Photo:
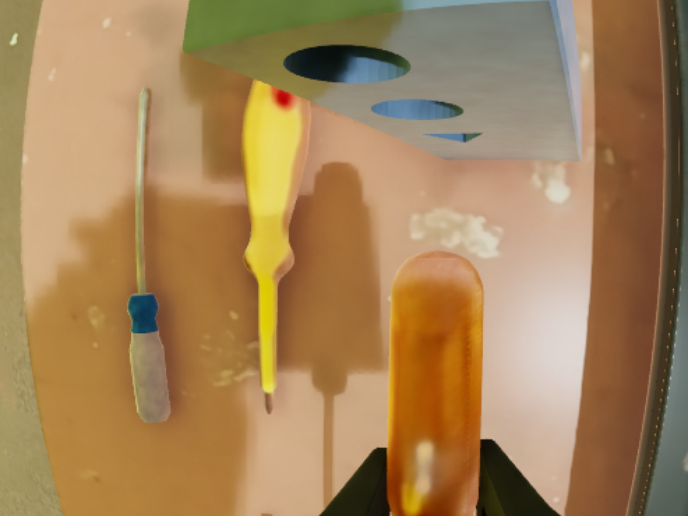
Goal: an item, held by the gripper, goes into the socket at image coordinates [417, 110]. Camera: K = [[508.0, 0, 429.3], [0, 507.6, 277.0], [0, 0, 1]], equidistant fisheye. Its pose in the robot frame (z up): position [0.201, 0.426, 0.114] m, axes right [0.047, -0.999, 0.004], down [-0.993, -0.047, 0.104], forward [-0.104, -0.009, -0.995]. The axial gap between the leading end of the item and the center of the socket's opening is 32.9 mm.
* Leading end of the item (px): [438, 250]
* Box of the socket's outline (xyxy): [370, 99, 463, 119]
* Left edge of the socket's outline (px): [370, 109]
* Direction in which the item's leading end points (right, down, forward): [0.02, -1.00, 0.03]
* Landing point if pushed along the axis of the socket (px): [442, 92]
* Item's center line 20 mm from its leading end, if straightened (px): [435, 346]
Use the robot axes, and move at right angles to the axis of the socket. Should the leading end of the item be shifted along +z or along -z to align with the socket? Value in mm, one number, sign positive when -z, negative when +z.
18.2
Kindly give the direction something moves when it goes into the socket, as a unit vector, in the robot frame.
[1.00, 0.02, 0.00]
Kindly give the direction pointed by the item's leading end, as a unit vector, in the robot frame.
[0.99, 0.03, -0.13]
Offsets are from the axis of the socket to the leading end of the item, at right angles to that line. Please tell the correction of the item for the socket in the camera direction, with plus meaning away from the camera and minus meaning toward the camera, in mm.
+18.2 mm
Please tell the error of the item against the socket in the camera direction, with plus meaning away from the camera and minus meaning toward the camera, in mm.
-18.2 mm
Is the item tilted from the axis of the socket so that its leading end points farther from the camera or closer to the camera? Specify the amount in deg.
8 degrees farther
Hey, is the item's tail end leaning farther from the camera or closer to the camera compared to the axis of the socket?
Closer
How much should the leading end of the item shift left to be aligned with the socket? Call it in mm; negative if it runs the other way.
5.6
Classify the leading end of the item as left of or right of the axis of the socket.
Right
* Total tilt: 8 degrees
